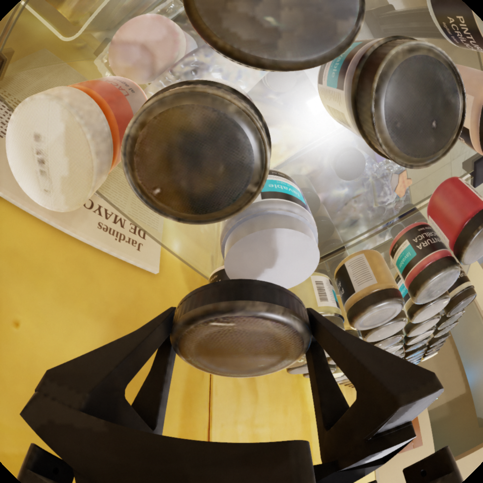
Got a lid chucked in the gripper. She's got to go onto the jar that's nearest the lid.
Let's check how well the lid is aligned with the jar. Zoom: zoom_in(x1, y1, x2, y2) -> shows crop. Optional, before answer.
zoom_in(90, 170, 370, 450)
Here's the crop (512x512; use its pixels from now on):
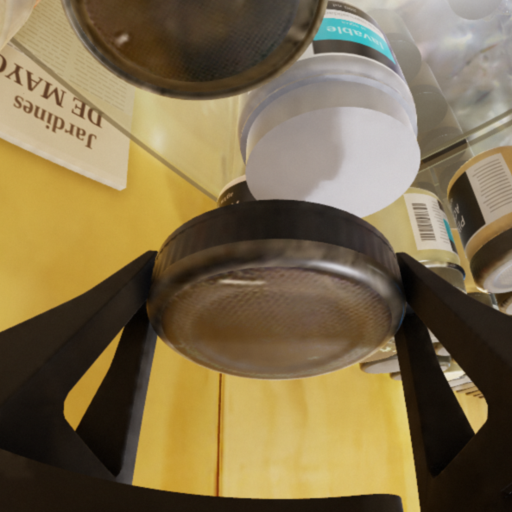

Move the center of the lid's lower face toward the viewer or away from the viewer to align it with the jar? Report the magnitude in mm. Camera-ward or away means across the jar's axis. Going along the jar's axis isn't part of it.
2.5 mm away

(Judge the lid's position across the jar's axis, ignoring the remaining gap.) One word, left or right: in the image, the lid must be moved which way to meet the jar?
right

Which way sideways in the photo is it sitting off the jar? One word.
left

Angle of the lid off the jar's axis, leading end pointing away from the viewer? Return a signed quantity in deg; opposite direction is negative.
11

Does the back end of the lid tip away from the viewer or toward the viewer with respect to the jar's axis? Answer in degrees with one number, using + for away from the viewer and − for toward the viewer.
-11
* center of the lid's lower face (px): (276, 289)
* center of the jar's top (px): (334, 174)
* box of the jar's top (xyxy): [245, 107, 420, 223]
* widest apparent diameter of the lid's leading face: 244 px
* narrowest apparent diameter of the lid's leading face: 145 px
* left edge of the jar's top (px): (245, 181)
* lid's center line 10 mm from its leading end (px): (276, 318)

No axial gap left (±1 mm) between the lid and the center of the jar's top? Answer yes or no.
no
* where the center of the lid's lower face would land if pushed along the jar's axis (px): (274, 175)
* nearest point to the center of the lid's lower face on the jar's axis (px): (349, 286)
